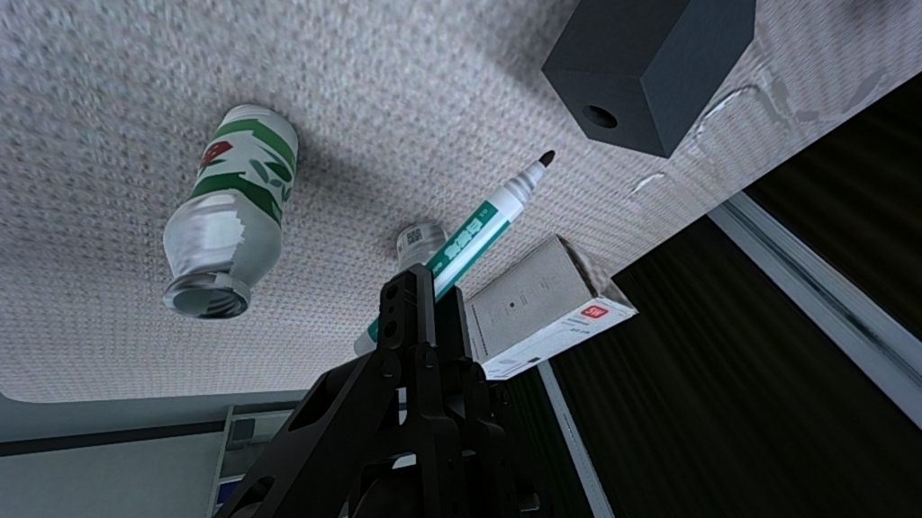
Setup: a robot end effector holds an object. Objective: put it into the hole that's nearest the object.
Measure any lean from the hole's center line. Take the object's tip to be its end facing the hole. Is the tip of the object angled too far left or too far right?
Too far right
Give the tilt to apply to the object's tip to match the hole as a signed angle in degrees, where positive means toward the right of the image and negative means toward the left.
-11.5°
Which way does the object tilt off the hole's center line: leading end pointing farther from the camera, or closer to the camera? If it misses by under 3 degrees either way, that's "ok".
farther
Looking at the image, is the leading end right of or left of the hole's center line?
left
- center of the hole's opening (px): (599, 117)
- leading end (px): (553, 151)
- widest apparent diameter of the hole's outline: 39 px
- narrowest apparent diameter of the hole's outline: 17 px
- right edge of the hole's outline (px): (616, 126)
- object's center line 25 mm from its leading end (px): (514, 193)
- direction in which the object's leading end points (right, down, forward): [0.68, -0.73, -0.11]
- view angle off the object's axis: 70.8 degrees
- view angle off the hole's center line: 68.4 degrees
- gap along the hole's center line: 21.1 mm
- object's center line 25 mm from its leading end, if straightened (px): (523, 201)
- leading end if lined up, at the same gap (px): (570, 161)
